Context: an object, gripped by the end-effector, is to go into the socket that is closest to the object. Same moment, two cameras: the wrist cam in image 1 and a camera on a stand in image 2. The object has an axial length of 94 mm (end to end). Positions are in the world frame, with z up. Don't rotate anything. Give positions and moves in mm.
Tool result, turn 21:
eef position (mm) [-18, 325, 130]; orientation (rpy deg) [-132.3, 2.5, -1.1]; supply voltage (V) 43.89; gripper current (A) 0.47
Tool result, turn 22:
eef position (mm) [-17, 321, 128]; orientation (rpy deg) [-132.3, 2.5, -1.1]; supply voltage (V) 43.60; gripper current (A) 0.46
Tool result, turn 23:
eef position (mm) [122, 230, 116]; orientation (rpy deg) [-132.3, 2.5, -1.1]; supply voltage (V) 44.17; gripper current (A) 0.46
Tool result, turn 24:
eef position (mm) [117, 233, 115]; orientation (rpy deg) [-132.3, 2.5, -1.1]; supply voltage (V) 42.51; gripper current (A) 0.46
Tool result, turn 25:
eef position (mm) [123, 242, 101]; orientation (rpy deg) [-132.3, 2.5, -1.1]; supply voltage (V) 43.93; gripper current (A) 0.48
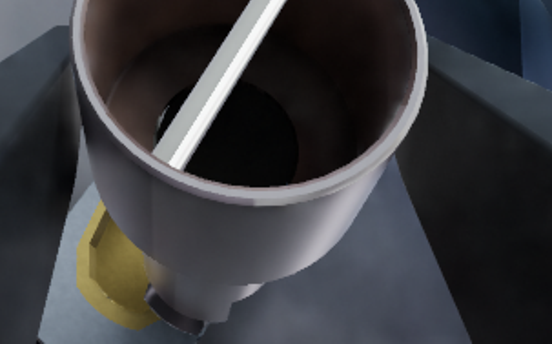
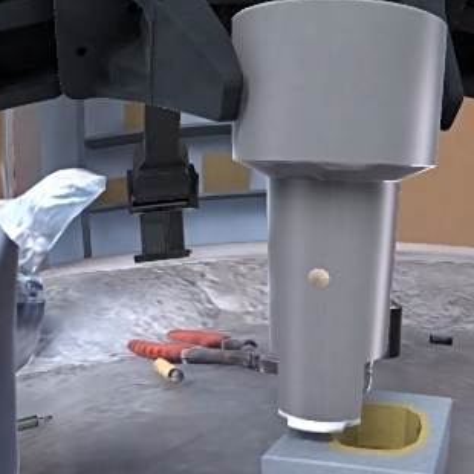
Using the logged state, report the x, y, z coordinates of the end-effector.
[123, 242, 101]
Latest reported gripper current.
0.48 A
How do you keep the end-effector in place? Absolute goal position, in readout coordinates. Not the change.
[123, 242, 101]
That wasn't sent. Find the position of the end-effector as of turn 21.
[-18, 325, 130]
